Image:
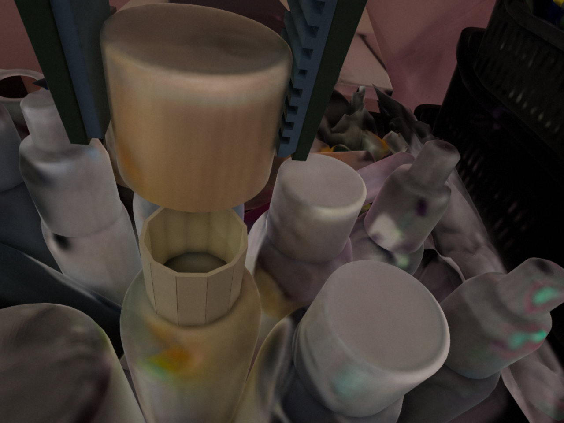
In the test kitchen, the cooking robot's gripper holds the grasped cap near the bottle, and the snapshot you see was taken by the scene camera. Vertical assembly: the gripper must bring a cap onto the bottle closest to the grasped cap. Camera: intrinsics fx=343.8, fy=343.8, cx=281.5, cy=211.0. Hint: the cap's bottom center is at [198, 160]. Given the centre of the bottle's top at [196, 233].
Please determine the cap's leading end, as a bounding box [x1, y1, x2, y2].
[117, 119, 270, 214]
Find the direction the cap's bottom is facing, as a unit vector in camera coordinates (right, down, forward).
[-0.19, 0.68, 0.71]
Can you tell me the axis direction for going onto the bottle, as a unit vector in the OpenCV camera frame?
[-0.18, 0.71, 0.68]
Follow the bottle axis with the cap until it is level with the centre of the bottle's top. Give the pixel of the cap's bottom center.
[196, 228]
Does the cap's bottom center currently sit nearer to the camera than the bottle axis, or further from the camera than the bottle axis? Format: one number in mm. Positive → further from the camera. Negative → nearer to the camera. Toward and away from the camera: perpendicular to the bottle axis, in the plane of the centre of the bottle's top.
2.1
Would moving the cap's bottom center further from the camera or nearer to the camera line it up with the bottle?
Nearer
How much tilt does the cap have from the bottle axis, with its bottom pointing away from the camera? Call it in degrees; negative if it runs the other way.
2
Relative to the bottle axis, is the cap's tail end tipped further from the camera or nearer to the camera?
Nearer
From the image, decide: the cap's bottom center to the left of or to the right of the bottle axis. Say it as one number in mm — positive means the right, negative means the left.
0.2
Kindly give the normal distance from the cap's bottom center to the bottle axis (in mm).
2.1
